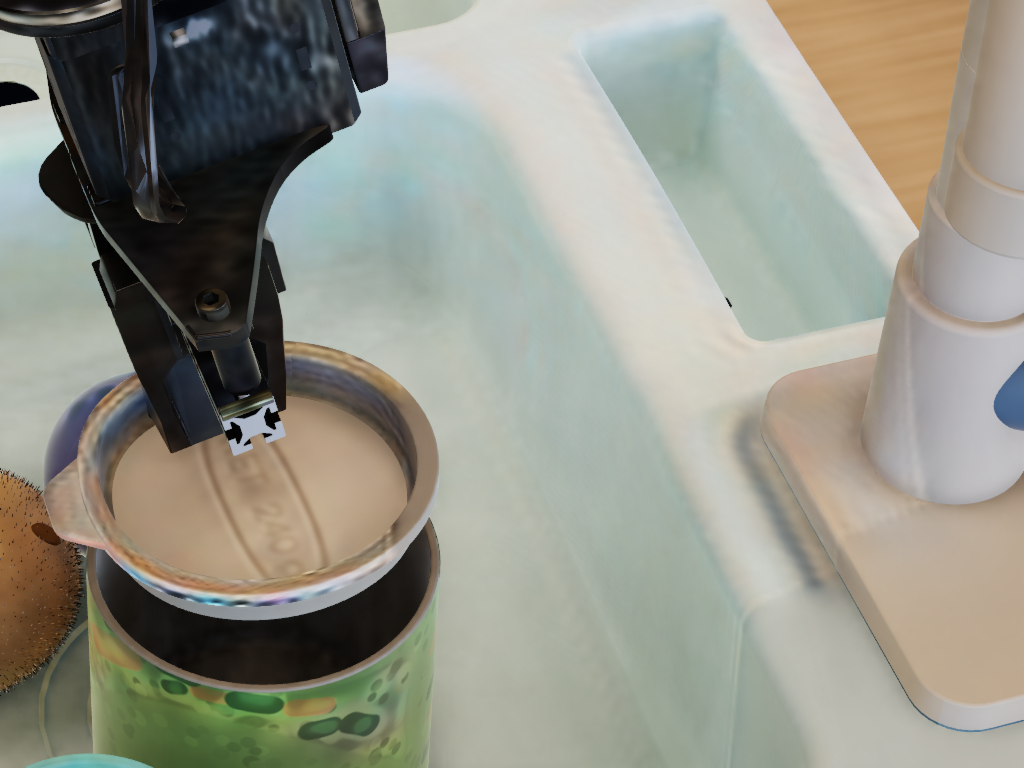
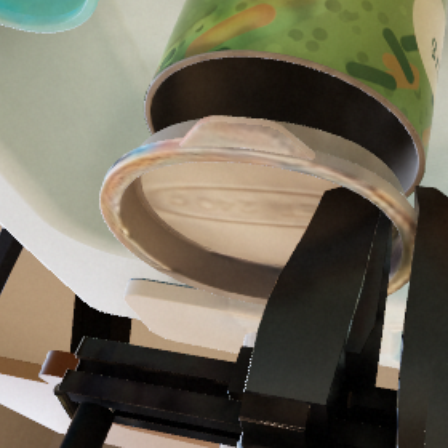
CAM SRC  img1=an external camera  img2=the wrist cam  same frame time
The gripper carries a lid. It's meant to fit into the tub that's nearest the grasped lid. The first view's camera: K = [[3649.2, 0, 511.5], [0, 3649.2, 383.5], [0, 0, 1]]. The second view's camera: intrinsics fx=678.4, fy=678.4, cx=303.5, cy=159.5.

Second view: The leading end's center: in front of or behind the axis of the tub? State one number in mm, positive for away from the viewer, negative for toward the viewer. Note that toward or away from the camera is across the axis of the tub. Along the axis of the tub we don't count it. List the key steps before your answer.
The second view: leading end at (268, 199), tub at (282, 148)
The first view: leading end at (257, 504), tub at (264, 557)
Let g be the gap along the axis, d the offset away from the second view's camera, and s the offset to the right in the second view
s ≈ 0.2 mm
In the second view it looks 10.9 mm out along the axis: 0.85 g + 0.52 d = 10.9
In the first view it looks -1.3 mm across the axis (right is positive): 1.0 d - 0.03 s = -1.3
Solving: g = 13.6 mm, d = -1.3 mm
Answer: -1.3
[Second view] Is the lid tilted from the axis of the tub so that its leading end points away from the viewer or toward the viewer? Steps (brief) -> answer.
If it were straight, the lid would be seen about 63° from end-on
It's seen about 59° from end-on
Its back end leans 63 - 59 = 4° toward the viewer, so its leading end points away from the viewer
Answer: Away
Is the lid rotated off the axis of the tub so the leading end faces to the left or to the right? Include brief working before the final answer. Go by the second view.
Leading end at (268, 199)
10 mm back along its center line: (259, 241)
If it were straight, that would be at (256, 242)
The difference has a component of 2.8 px to the right
At about 5.04 px/mm, that's 2.8 / 5.04 = 0.6 mm
Its back end leans asin(0.6 / 10) = 3° that way, so its leading end points to the left
Answer: Left
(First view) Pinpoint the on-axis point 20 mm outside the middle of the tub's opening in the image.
(265, 479)
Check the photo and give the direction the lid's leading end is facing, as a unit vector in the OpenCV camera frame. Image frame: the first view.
[0.01, 0.74, 0.67]
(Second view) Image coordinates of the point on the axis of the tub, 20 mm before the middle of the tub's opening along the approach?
(258, 229)
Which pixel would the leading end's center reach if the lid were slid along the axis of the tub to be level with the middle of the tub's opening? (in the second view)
(283, 145)
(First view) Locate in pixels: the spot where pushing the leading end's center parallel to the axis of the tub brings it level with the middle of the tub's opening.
(256, 556)
